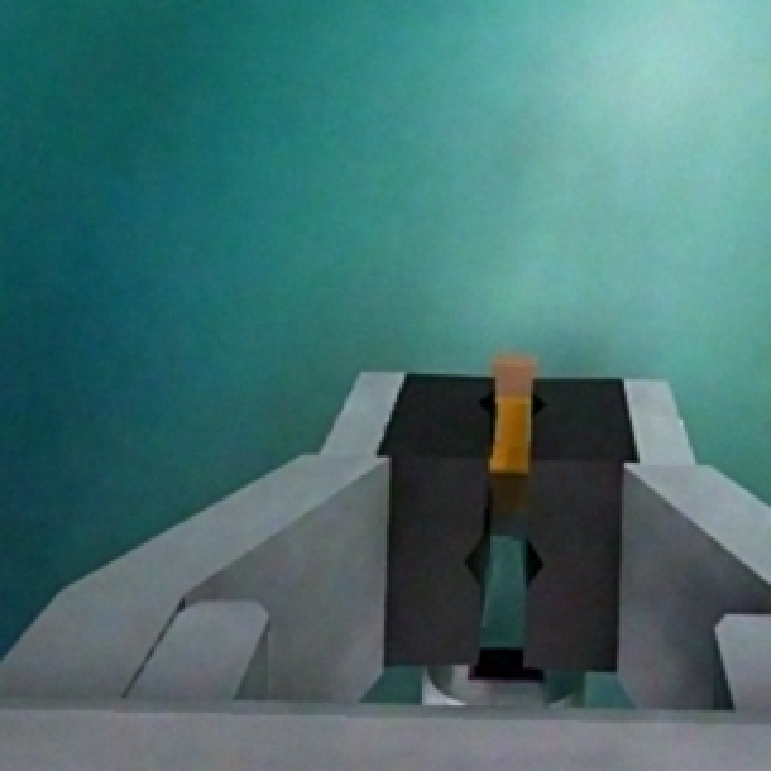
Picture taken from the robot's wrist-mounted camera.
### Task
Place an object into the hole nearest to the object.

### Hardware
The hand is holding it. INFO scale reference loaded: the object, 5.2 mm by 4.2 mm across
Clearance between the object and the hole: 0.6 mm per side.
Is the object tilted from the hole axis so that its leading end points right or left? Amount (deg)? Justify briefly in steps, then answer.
Leading end at [510, 520]
10 mm back along its center line: [512, 430]
If it were straight, that would be at [514, 413]
The difference has a component of 1.4 px left
At about 9.22 px/mm, that's 1.4 / 9.22 = 0.2 mm
Its tail end leans asin(0.2 / 10) = 1° that way, so its leading end points right
=> Right, 1°

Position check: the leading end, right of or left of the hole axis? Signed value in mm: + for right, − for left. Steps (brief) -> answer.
Leading end at [510, 520], hole at [506, 663]
Gap along the axis ≈ 12.1 mm
Pushed straight in, it lands at [503, 662]
Its miss has a component of 3.1 px left
Scale that way ≈ 9.92 px/mm
Offset = 3.1 / 9.92 = 0.3 mm
=> -0.3

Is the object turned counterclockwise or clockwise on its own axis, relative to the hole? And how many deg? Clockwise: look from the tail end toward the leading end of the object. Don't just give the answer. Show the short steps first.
Across its leading end, its midline runs from [485, 519] to [534, 521]
Matched to the hole, that would run from [485, 520] to [534, 520]
So it's rolled about 2° clockwise
=> Clockwise, 2°

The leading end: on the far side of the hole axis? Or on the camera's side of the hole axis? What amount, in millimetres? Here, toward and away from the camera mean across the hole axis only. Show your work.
Leading end at [510, 520], hole at [506, 663]
Gap along the axis ≈ 12.1 mm
Pushed straight in, it lands at [503, 662]
Its miss has a component of 1.2 px away from the camera
Scale that way ≈ 5.27 px/mm
Offset = 1.2 / 5.27 = 0.2 mm
=> Far side, 0.2 mm

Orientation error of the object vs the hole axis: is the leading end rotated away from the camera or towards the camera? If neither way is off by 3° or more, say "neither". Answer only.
Away

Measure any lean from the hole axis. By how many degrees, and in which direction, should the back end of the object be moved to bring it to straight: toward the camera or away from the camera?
23°, away from the camera
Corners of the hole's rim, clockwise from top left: [476, 649], [537, 650], [539, 678], [473, 678]
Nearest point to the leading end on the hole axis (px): [512, 521]
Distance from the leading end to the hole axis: 0.4 mm
